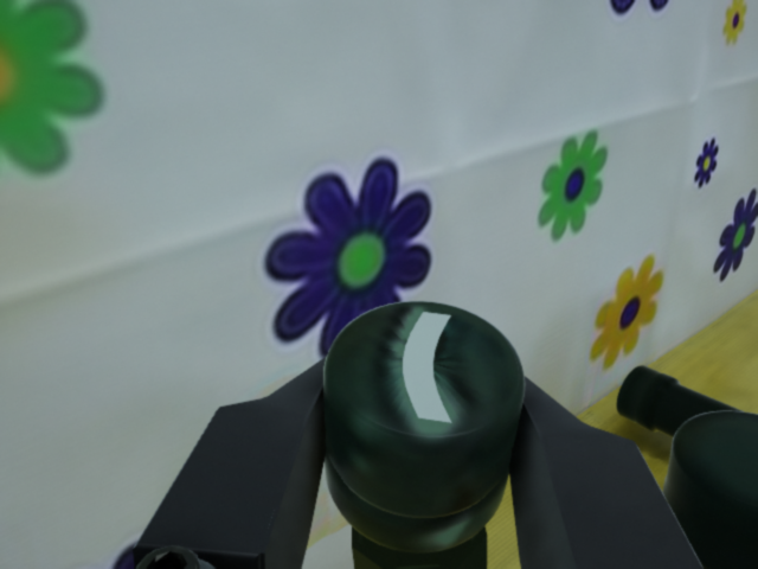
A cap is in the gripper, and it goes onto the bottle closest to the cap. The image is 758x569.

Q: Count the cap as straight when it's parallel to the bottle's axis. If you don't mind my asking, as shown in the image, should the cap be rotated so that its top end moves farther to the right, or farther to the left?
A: Its top end should move 5° farther to the left.

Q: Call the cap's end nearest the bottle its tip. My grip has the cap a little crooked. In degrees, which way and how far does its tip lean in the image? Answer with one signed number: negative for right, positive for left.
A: 5°

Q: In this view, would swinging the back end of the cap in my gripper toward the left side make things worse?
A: No

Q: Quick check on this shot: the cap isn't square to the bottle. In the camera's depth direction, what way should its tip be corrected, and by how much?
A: Toward the camera, 13°

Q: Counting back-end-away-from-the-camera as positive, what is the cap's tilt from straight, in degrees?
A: -13 degrees

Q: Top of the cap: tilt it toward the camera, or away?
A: Away
